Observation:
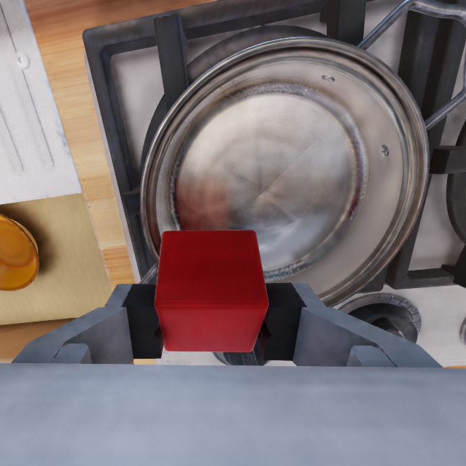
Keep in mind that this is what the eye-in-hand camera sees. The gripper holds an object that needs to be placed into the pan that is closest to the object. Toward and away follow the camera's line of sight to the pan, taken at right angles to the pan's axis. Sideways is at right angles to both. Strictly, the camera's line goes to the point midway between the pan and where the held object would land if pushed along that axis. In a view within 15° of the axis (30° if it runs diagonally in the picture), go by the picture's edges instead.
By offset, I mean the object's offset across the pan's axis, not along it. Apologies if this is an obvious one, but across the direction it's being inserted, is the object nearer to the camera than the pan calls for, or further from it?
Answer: further
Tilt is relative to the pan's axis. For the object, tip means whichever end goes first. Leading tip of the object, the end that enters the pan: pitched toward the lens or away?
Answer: Toward the lens
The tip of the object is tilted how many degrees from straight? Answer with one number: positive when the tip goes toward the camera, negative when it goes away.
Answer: +23°
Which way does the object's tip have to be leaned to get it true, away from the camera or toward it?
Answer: Away
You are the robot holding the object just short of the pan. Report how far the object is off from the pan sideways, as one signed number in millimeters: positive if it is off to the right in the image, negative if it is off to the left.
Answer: -27.9 mm
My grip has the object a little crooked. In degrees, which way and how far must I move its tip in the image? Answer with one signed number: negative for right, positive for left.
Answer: 8°
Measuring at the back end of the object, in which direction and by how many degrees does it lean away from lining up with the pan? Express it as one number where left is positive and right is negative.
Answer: +8°
